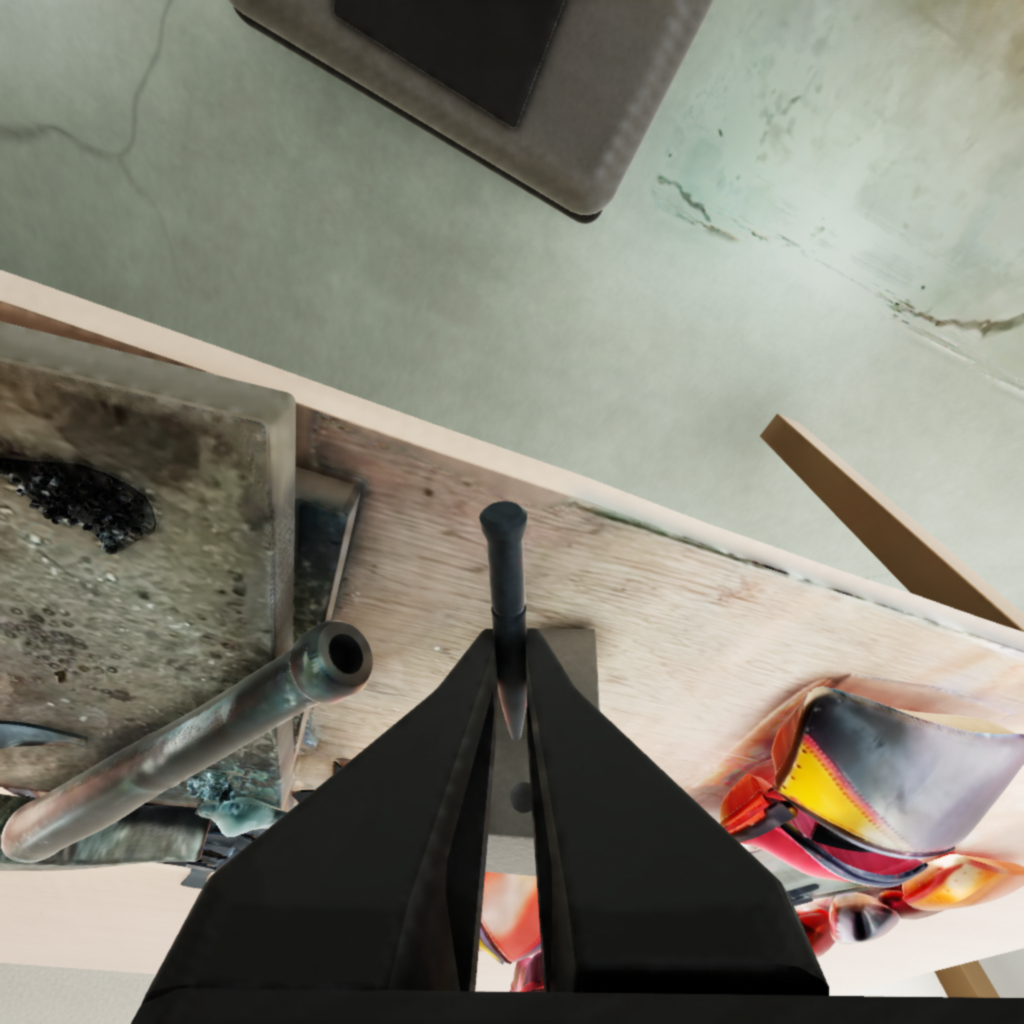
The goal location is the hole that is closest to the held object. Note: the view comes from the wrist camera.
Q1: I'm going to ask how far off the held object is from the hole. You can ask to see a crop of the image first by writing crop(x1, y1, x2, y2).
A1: crop(420, 630, 610, 820)
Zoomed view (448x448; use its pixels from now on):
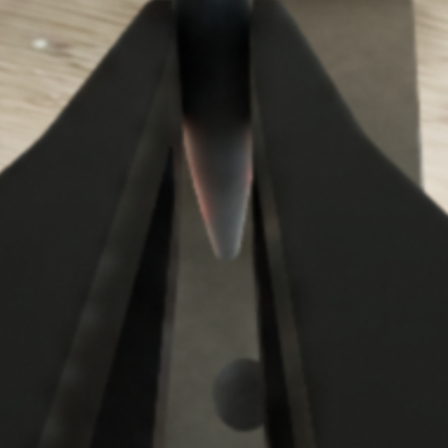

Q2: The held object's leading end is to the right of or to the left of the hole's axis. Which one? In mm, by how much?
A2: 1.0 mm right

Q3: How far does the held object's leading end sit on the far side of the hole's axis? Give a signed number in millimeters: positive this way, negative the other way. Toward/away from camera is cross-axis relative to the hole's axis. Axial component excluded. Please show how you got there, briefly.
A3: Leading end at (226, 248), hole at (245, 394)
Gap along the axis ≈ 29.4 mm
Pushed straight in, it lands at (247, 362)
Its miss has a component of 30.0 px further from the camera
Scale that way ≈ 7.86 px/mm
Offset = 30.0 / 7.86 = 3.8 mm
Final answer: 3.8

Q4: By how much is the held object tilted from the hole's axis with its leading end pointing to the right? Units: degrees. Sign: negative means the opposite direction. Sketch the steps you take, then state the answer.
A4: Leading end at (226, 248)
30 mm back along its center line: (218, 94)
If it were straight, that would be at (199, 97)
The difference has a component of 19.2 px to the right
At about 9.53 px/mm, that's 19.2 / 9.53 = 2.0 mm
Its rear end leans asin(2.0 / 30) = 4° that way, so its leading end points to the left
Final answer: -4
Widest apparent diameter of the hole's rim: 73 px
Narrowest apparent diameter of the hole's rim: 67 px
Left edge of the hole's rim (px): (212, 402)
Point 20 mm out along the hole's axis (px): (231, 320)
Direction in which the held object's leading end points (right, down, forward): [0.03, 0.82, 0.58]
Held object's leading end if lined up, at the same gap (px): (223, 281)
